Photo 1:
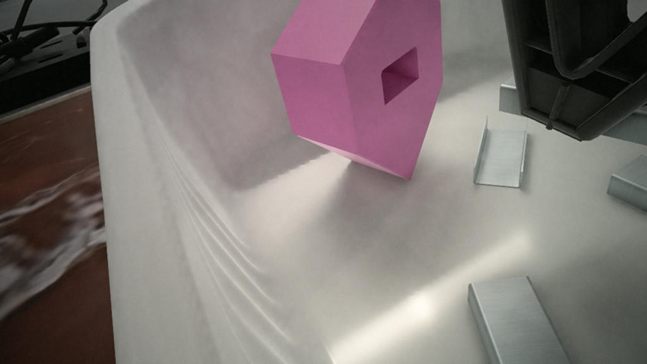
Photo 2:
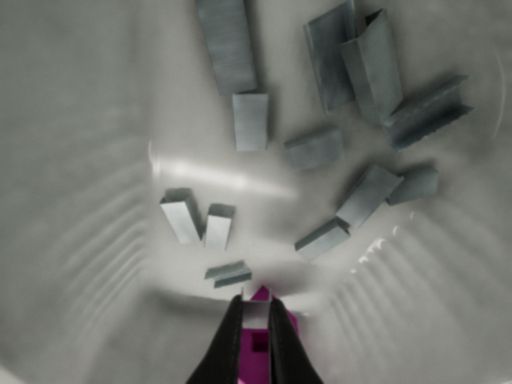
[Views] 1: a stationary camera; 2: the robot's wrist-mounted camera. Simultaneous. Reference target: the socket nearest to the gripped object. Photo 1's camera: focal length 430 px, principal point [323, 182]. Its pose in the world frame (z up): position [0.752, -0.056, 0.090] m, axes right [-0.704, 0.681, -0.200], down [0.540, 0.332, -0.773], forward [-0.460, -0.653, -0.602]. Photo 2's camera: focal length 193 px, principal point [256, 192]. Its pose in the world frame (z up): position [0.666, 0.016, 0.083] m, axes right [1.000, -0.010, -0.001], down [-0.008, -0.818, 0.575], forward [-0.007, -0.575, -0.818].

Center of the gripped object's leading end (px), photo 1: [515, 86]
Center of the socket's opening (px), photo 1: [400, 75]
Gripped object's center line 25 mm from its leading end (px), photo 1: [643, 110]
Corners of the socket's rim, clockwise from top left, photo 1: [380, 71], [416, 45], [418, 78], [384, 105]
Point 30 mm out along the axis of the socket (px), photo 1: [515, 94]
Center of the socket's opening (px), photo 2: [264, 341]
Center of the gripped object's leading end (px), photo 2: [255, 321]
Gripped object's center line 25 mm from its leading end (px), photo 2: [256, 298]
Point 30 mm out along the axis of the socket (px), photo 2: [261, 320]
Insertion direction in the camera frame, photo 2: [0.08, 0.82, 0.57]
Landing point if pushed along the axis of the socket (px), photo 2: [259, 342]
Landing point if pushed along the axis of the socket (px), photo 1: [407, 69]

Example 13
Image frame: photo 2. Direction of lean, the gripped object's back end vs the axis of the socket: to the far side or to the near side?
Near side

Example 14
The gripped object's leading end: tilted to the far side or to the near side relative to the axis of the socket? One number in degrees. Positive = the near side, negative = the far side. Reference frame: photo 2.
-2

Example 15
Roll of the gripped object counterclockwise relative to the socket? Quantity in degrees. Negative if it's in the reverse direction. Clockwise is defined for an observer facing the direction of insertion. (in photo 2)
-1

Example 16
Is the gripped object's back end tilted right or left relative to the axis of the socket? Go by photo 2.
Right

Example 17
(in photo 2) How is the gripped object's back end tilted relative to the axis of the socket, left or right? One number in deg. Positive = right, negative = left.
5

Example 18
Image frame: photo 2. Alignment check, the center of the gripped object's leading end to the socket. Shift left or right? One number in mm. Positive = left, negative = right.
-3.0

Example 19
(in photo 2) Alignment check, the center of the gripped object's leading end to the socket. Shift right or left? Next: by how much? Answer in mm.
Right, 3.0 mm
